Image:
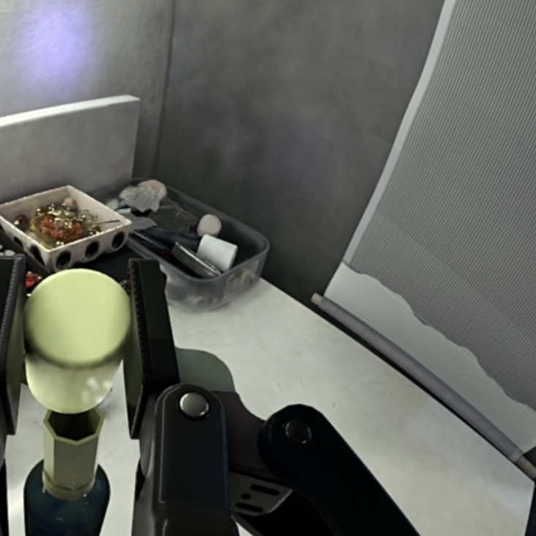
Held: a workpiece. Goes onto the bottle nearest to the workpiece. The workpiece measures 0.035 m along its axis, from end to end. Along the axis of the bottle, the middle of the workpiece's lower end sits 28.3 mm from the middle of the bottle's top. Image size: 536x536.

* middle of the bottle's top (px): (74, 419)
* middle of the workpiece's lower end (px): (70, 372)
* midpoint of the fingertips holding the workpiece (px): (76, 286)
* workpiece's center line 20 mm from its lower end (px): (72, 344)
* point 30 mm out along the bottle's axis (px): (78, 357)
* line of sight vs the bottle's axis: 36.6 deg
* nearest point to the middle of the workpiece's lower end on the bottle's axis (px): (78, 361)
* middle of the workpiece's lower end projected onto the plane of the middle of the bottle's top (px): (67, 430)
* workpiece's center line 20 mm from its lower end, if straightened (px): (73, 319)

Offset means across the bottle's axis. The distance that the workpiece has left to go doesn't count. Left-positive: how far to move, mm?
-2.0 mm

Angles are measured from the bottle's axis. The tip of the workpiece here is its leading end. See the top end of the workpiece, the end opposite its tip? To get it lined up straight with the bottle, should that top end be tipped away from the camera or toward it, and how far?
Away from the camera, 21.6 degrees.

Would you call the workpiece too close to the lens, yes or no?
Yes
